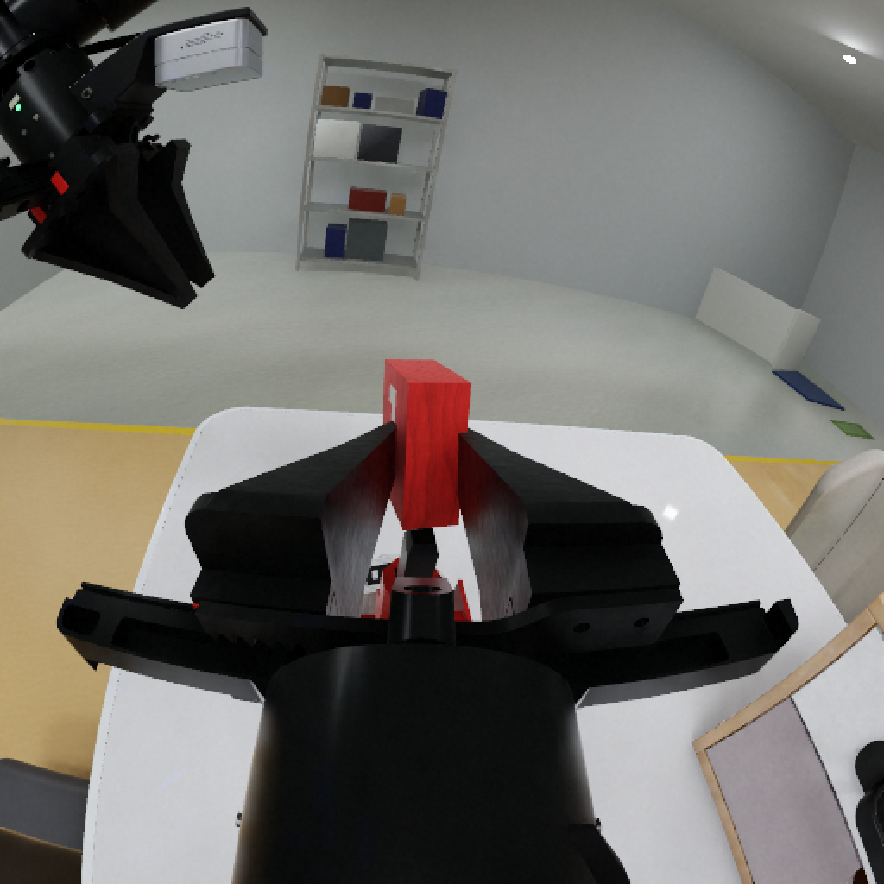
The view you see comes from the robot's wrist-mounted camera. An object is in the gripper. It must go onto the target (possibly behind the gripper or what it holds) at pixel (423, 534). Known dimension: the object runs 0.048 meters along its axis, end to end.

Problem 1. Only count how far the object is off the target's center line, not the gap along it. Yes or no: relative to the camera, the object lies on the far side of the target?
Yes
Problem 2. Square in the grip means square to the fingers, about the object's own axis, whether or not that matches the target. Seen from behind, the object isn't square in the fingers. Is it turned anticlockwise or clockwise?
anticlockwise
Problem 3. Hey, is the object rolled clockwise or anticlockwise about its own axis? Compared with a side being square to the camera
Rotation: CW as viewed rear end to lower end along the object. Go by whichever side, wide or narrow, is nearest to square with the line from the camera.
anticlockwise
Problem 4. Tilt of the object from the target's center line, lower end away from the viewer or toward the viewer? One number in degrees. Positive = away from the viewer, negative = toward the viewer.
-16.2
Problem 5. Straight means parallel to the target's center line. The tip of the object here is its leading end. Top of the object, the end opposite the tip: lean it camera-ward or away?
Camera-ward
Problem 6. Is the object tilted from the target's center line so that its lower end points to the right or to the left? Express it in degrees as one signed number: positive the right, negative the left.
7.4
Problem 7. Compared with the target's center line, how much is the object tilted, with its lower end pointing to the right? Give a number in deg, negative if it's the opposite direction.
7.4
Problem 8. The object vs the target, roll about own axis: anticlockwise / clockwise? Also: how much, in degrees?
10.0 degrees anticlockwise
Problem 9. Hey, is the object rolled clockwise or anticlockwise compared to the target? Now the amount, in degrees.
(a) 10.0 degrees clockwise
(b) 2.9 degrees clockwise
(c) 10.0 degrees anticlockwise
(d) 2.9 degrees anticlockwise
c
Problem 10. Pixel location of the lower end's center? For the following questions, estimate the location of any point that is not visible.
(416, 500)
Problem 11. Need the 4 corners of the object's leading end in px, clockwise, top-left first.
(381, 479), (427, 476), (458, 525), (402, 530)
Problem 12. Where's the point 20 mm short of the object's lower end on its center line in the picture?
(419, 449)
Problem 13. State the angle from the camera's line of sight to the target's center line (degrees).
42.4
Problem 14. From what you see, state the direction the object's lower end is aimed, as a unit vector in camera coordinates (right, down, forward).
[-0.07, 0.94, 0.33]
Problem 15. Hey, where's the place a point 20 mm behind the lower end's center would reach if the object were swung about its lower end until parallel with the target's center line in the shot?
(424, 458)
